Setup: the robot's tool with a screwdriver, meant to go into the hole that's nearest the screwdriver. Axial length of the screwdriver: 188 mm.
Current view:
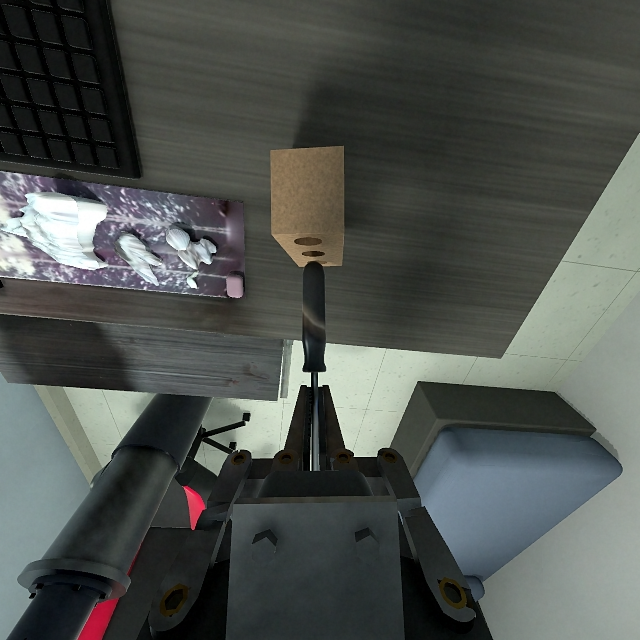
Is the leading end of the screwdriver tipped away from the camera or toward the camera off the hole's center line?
away
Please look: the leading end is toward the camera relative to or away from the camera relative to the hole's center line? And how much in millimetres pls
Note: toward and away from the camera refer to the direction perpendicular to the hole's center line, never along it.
Unclear from this view: somewhere between 18.0 mm toward and 3.0 mm toward. A closer look or another angle would help.
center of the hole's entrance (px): [313, 253]
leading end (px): [313, 262]
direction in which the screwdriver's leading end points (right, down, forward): [-0.01, -0.97, 0.24]
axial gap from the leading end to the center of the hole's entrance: 8.5 mm
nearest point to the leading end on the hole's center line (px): [313, 264]
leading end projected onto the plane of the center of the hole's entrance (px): [313, 252]
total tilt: 15°
